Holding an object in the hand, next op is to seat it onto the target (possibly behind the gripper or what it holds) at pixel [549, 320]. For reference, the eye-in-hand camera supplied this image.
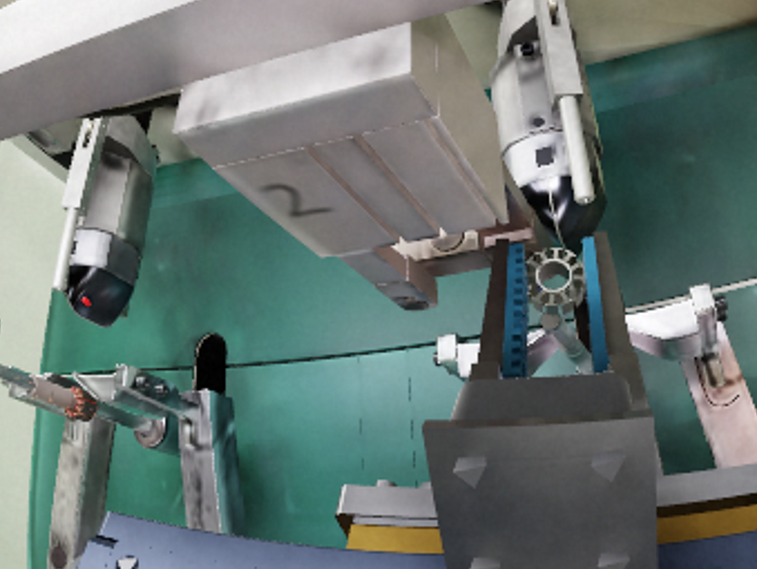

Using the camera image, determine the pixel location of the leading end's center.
(555, 288)

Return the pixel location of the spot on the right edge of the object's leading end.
(585, 287)

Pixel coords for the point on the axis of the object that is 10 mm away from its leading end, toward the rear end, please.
(553, 276)

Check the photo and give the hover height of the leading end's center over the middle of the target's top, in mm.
15.8 mm

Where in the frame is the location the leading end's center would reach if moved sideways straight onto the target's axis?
(538, 306)

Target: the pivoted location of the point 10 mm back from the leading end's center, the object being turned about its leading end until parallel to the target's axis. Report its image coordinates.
(547, 277)

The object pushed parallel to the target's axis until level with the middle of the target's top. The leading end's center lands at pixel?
(565, 303)

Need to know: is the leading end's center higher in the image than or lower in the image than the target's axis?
higher

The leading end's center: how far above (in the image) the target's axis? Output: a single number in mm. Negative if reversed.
5.2

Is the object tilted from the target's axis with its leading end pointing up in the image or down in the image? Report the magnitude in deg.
0 degrees

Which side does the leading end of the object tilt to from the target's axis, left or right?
left
